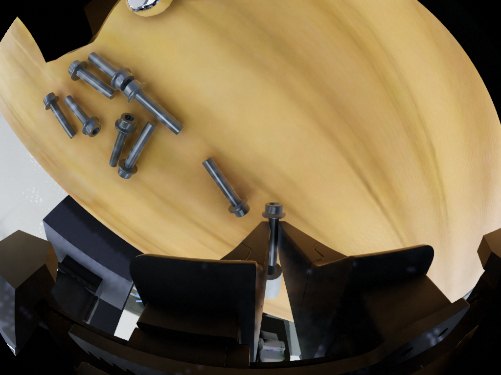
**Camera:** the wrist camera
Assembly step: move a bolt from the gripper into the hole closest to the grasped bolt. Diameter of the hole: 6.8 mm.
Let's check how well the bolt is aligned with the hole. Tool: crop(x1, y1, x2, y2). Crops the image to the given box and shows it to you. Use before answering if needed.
crop(220, 200, 320, 300)
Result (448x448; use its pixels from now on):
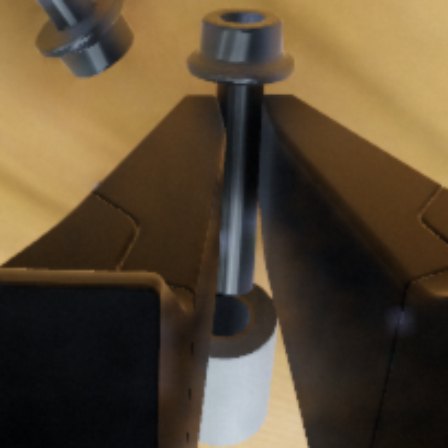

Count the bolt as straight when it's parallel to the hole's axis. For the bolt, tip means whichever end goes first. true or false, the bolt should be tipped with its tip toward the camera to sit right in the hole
false

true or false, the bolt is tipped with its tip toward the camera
true

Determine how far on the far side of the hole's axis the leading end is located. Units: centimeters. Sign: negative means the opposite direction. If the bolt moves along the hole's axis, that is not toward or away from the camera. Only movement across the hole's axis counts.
0.15

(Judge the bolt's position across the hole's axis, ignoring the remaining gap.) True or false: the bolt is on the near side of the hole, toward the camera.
False
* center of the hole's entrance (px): (224, 316)
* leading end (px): (231, 286)
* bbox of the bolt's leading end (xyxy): [209, 274, 253, 297]
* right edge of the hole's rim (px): (250, 316)
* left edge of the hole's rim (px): (198, 315)
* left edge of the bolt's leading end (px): (209, 285)
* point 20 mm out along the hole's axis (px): (227, 218)
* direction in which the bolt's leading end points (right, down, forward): [0.00, 0.99, 0.17]
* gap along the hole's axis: 0.48 cm
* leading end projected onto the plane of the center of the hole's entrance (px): (230, 307)
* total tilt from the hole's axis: 21°
